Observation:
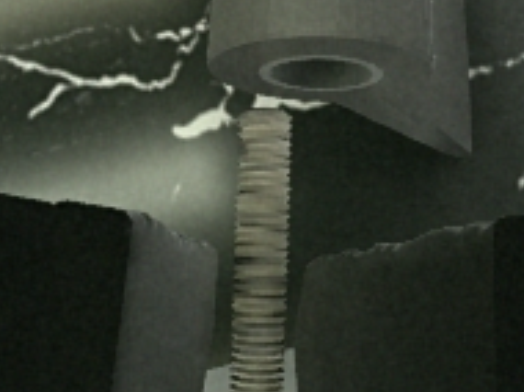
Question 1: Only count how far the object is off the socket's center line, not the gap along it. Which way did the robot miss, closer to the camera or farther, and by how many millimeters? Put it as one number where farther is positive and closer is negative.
+2 mm

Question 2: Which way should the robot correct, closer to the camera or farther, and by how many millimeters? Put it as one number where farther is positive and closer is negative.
-2 mm

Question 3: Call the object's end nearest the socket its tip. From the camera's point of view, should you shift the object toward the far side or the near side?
The near side

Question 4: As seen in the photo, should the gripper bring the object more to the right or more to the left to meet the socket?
It should bring it more to the right.
